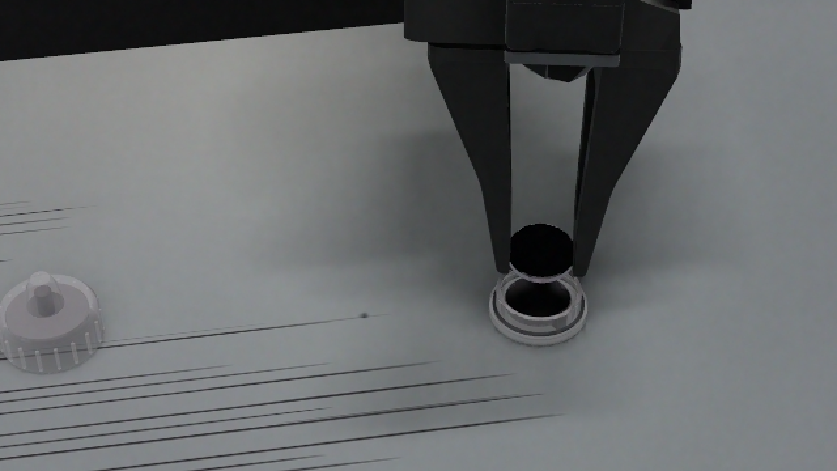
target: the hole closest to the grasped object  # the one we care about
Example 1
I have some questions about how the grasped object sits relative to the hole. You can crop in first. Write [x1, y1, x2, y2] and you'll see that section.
[470, 190, 630, 350]
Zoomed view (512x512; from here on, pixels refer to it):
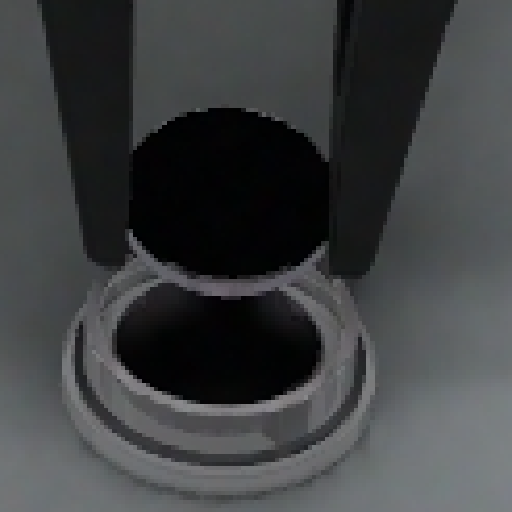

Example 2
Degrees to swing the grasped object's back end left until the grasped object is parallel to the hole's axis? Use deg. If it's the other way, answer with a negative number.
1

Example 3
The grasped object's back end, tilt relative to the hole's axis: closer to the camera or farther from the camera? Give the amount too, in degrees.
closer, 12°

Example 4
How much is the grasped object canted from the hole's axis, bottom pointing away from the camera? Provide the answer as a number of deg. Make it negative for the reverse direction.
12

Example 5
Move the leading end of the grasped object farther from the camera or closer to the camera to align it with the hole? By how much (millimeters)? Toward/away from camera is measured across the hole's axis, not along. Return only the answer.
closer, 2 mm

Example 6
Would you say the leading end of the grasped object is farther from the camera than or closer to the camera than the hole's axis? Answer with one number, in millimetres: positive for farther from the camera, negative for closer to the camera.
2

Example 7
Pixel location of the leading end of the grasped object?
(227, 212)

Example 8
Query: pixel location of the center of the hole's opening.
(221, 318)

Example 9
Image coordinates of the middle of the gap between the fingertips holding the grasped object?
(227, 250)

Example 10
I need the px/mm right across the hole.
10.7

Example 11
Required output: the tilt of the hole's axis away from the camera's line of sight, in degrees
46°

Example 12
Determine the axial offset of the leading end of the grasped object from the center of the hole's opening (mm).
11 mm

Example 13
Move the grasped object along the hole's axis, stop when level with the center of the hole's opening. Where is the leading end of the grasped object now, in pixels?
(222, 300)
